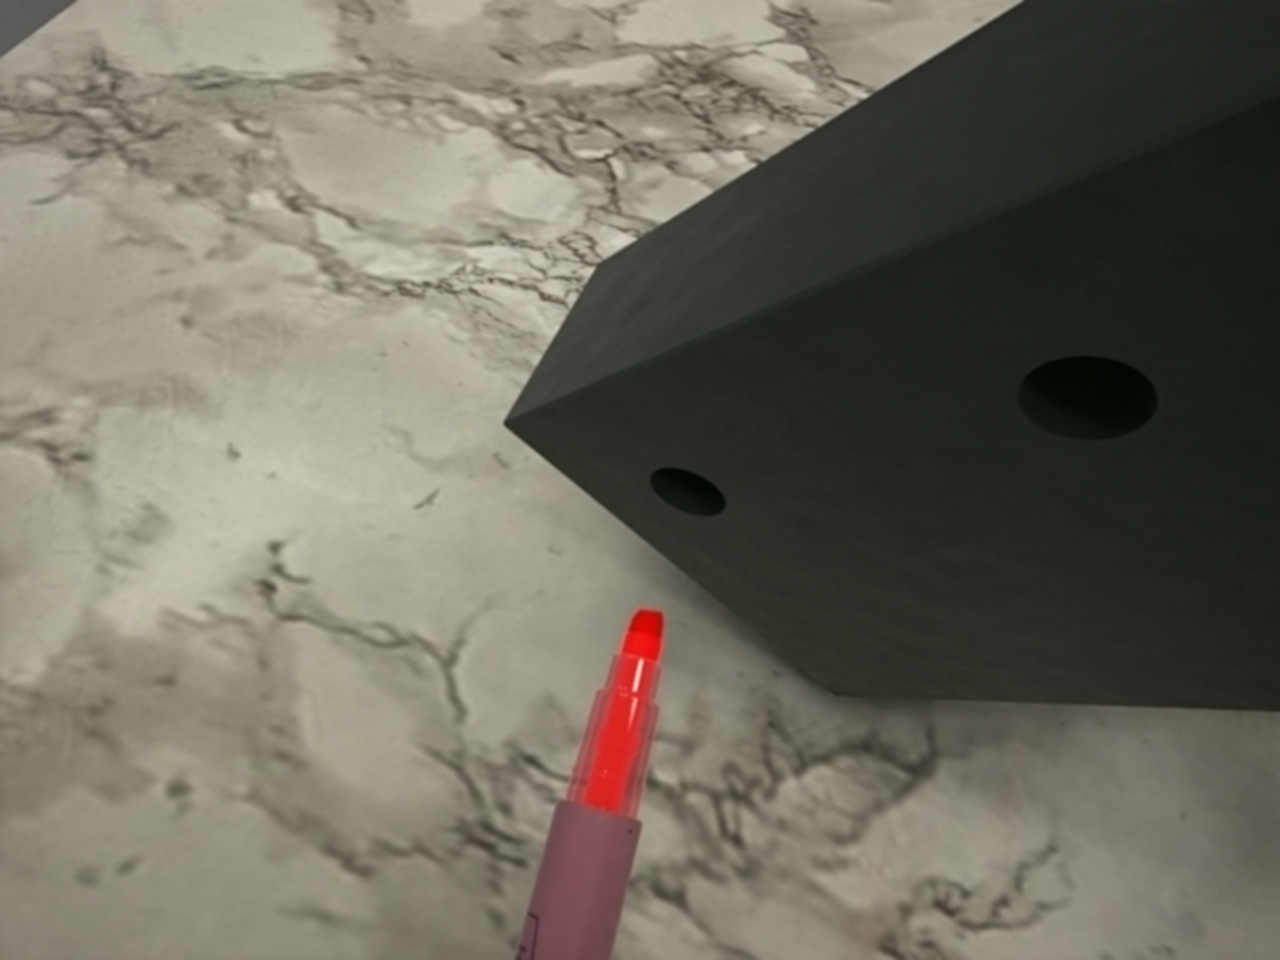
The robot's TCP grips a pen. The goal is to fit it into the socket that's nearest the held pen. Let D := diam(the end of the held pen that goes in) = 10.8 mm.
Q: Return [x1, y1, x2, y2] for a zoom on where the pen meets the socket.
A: [310, 290, 920, 900]
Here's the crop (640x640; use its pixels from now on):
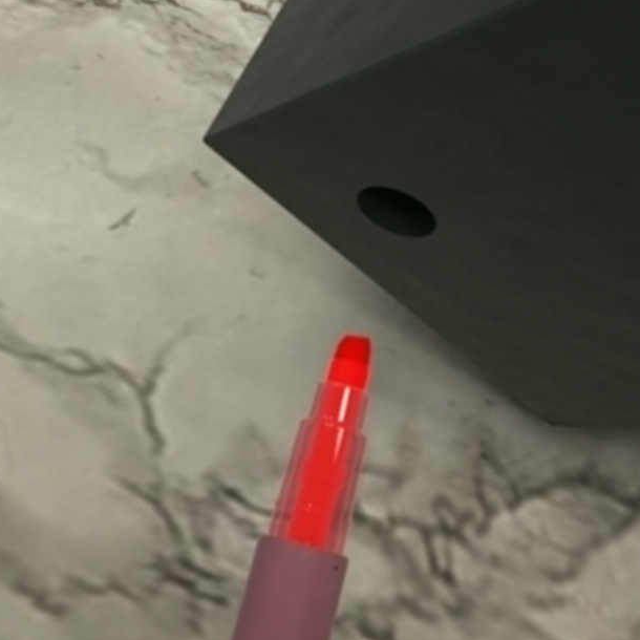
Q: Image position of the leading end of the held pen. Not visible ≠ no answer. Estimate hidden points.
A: [359, 331]
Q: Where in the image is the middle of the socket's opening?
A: [396, 212]
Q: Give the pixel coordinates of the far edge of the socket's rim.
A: [388, 230]
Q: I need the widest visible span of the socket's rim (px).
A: 85 px
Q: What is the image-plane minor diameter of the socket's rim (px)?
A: 41 px
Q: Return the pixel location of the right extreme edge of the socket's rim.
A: [435, 229]
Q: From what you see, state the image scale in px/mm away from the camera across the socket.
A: 3.6
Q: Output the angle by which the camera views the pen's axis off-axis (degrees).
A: 76 deg
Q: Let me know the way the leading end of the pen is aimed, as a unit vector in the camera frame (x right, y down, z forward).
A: [0.25, -0.90, 0.37]
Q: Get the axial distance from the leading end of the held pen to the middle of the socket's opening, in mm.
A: 18.1 mm
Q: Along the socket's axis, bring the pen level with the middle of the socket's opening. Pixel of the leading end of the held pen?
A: [408, 216]
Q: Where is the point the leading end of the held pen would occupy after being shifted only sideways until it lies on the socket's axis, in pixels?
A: [346, 326]
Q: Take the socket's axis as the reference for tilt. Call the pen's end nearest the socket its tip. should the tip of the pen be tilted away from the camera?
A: yes
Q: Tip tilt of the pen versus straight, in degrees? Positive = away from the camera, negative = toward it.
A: -7°
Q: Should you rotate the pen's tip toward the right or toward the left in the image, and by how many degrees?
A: Toward the right, 9°
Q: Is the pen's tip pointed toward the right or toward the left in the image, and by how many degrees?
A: Toward the left, 9°
